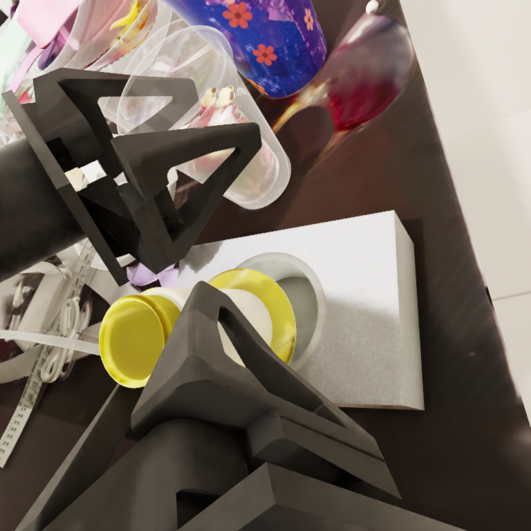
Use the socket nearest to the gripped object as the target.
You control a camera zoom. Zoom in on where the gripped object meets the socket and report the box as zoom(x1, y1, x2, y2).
zoom(90, 120, 380, 410)
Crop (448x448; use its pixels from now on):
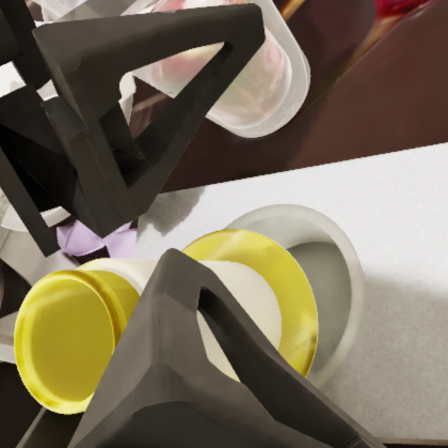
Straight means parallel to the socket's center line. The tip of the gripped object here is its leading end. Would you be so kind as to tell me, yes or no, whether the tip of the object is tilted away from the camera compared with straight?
Yes
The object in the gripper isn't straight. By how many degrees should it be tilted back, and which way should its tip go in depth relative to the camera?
7°, tip toward the camera
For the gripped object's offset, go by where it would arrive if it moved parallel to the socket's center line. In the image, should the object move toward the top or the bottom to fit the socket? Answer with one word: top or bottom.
top
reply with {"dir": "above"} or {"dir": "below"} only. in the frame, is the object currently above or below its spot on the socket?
{"dir": "below"}
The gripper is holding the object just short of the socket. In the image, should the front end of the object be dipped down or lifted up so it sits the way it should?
down
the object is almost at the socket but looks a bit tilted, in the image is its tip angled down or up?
its tip is angled up.
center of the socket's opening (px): (267, 301)
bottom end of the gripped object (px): (232, 323)
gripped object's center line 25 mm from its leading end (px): (183, 328)
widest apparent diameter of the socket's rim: 184 px
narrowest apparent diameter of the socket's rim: 153 px
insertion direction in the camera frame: [0.49, 0.32, 0.81]
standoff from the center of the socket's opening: 14.3 mm
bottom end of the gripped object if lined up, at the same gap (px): (243, 291)
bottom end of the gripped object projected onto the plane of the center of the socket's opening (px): (256, 332)
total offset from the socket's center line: 10.3 mm
